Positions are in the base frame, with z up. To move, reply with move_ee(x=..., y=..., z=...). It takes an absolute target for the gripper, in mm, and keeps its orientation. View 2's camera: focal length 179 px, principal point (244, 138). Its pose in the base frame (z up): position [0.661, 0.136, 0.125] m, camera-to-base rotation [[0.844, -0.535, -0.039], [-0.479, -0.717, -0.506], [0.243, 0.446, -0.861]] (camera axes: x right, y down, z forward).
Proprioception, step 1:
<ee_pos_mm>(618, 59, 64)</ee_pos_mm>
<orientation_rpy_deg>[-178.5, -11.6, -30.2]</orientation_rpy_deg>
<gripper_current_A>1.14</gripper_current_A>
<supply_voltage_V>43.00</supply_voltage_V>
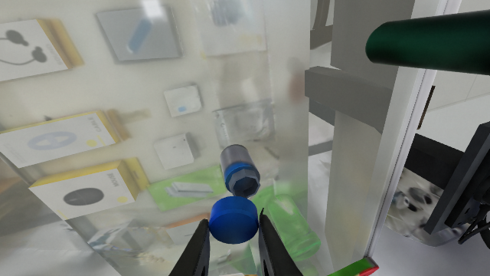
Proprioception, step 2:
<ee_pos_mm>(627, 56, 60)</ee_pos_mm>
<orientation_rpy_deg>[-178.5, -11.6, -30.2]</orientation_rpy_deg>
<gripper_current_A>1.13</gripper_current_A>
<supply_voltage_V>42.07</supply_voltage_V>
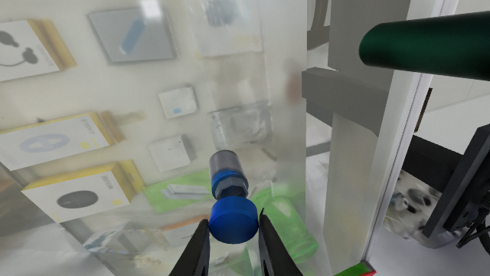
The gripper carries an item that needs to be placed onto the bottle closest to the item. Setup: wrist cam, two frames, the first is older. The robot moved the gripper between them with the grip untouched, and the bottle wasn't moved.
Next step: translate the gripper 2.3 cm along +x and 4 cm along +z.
move_ee(x=650, y=56, z=100)
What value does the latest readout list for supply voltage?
42.07 V
